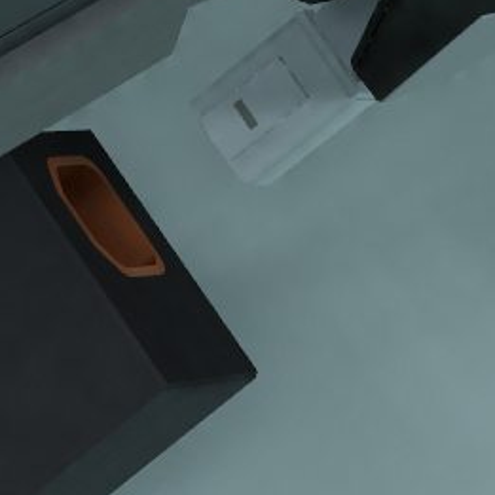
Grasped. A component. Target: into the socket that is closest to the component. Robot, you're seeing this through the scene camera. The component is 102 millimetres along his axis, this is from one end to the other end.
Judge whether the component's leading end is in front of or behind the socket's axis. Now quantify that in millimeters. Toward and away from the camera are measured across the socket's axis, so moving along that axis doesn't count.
1 mm in front
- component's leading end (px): [229, 142]
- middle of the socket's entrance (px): [106, 215]
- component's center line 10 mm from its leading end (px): [311, 77]
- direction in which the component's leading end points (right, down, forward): [-0.74, 0.58, 0.35]
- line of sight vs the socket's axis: 70°
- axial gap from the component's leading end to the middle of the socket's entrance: 14 mm
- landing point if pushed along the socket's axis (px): [116, 234]
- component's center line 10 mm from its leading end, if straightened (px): [310, 76]
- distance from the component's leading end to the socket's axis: 2 mm
